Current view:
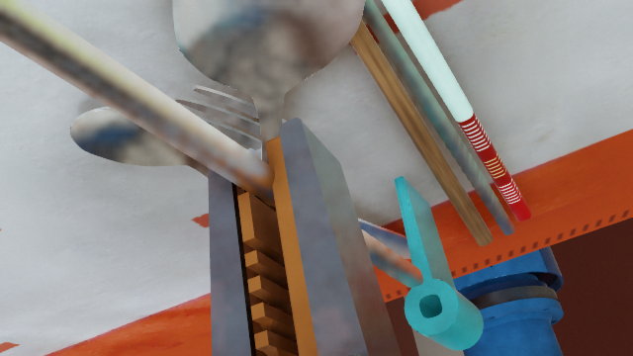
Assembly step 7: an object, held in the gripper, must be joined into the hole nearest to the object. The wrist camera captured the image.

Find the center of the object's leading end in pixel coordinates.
(414, 278)

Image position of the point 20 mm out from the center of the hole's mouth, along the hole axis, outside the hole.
(408, 291)

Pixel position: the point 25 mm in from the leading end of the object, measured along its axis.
(390, 262)

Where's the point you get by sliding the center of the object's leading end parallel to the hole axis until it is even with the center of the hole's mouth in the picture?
(438, 295)

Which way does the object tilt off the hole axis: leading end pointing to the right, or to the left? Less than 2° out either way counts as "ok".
Left

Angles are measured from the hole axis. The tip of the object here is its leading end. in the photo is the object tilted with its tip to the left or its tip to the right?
left

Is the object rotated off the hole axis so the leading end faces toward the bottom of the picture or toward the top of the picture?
Up

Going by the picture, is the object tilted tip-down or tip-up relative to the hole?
tip-up

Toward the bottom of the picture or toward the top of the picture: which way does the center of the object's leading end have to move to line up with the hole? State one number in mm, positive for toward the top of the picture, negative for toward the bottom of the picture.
-3.0

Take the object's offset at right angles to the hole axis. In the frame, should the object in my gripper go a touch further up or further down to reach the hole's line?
down

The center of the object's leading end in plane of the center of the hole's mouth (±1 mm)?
No

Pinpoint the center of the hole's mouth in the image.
(430, 306)

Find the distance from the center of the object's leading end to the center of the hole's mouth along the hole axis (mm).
21.6 mm

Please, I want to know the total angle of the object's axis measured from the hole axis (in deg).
8.6°
